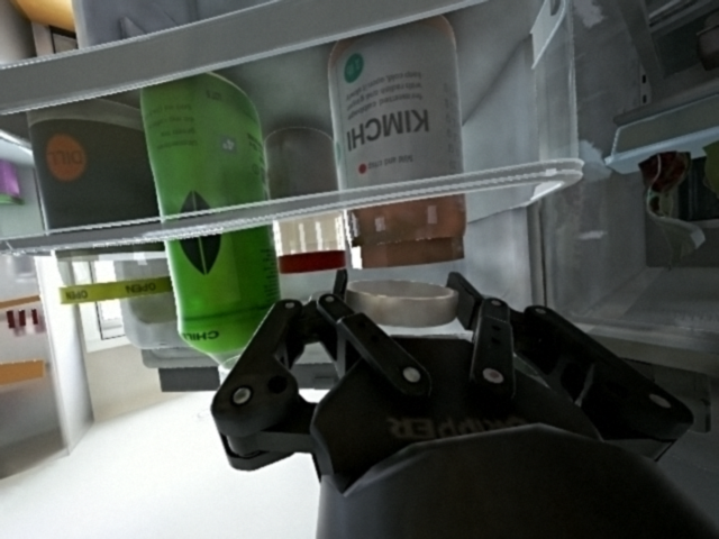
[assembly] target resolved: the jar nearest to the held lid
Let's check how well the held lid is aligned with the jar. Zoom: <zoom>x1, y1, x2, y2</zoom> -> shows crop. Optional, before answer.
<zoom>290, 190, 510, 410</zoom>
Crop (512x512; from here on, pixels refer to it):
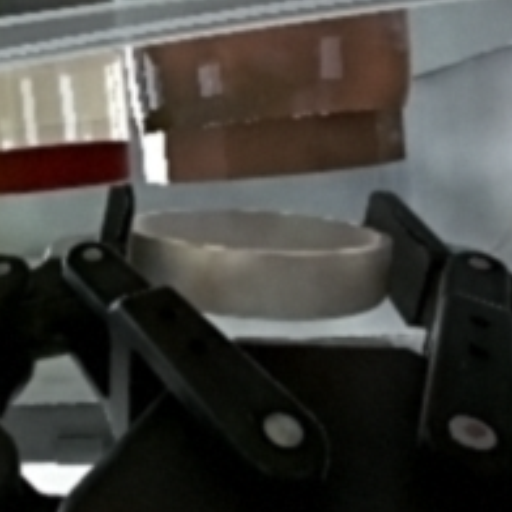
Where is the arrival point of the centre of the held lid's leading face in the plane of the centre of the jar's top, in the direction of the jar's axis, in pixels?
(247, 170)
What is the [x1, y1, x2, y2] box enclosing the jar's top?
[147, 157, 403, 183]
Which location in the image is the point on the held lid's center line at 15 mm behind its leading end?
(250, 277)
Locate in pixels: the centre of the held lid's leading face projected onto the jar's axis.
(275, 227)
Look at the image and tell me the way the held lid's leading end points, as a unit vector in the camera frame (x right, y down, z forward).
[0.03, -1.00, -0.09]
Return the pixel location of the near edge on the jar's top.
(274, 177)
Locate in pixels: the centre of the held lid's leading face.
(252, 225)
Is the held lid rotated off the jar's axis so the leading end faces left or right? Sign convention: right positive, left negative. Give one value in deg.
8
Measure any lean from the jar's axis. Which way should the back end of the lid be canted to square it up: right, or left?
It should be canted right.
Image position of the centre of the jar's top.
(270, 169)
